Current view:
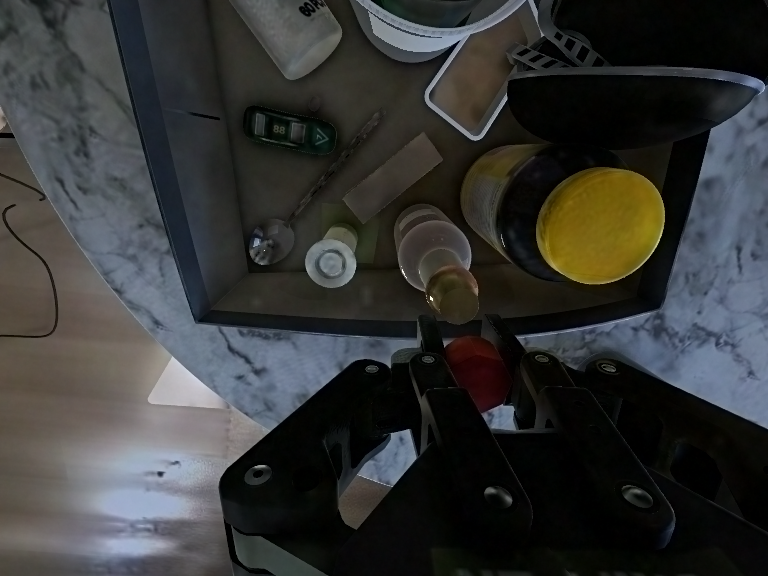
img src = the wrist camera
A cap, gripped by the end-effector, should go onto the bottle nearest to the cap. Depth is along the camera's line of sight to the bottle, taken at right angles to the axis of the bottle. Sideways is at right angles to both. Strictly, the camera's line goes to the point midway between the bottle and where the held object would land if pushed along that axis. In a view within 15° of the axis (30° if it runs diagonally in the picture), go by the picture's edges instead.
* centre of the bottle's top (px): (459, 306)
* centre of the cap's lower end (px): (468, 363)
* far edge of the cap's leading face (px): (480, 387)
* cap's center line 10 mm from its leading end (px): (474, 378)
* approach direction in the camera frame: [-0.01, -0.34, 0.94]
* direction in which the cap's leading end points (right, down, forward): [-0.01, -0.32, 0.95]
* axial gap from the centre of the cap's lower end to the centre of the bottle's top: 34.4 mm
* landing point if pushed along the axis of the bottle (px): (452, 325)
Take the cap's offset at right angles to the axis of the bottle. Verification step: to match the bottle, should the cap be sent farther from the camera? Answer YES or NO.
NO
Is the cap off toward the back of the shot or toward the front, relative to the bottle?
Toward the back
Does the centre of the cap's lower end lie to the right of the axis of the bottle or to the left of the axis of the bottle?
left
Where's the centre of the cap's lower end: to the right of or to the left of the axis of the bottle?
left
